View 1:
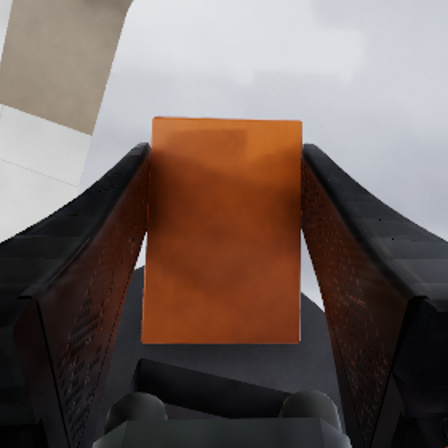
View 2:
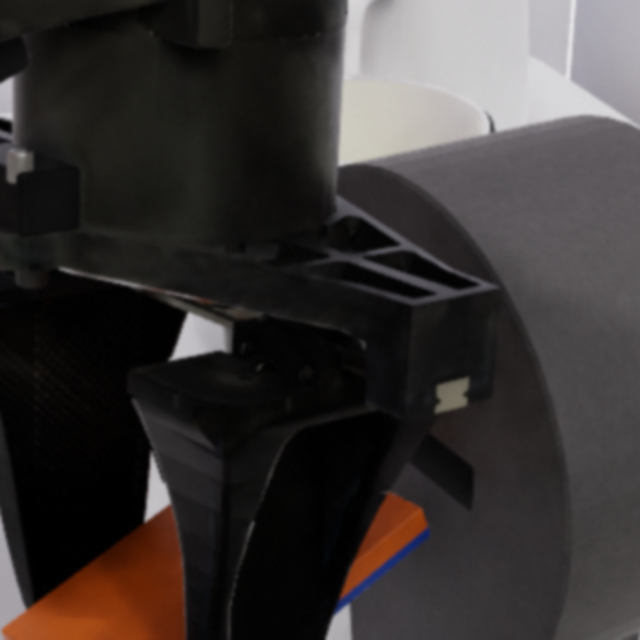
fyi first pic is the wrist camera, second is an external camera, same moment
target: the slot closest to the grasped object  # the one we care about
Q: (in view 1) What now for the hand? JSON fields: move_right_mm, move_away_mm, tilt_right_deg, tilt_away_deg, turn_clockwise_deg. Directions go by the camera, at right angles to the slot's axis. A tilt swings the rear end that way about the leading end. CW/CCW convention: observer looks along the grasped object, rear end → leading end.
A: {"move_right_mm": 1.8, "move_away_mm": -6.7, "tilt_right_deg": 11, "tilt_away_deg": -15, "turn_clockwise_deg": 5}
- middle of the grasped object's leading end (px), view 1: (221, 336)
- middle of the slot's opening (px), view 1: (214, 394)
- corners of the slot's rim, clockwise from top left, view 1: (139, 357), (296, 394), (299, 435), (126, 393)
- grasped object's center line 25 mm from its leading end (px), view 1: (223, 255)
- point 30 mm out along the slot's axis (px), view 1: (231, 314)
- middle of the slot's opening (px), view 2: (400, 432)
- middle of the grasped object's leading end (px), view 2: (346, 481)
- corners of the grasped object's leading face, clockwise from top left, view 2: (265, 429), (424, 506), (433, 536), (275, 458)
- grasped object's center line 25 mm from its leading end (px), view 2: (255, 552)
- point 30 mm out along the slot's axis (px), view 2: (275, 472)
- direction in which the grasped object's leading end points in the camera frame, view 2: [0.68, -0.52, 0.52]
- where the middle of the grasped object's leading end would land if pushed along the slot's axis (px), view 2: (402, 463)
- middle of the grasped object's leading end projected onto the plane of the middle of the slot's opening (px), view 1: (214, 369)
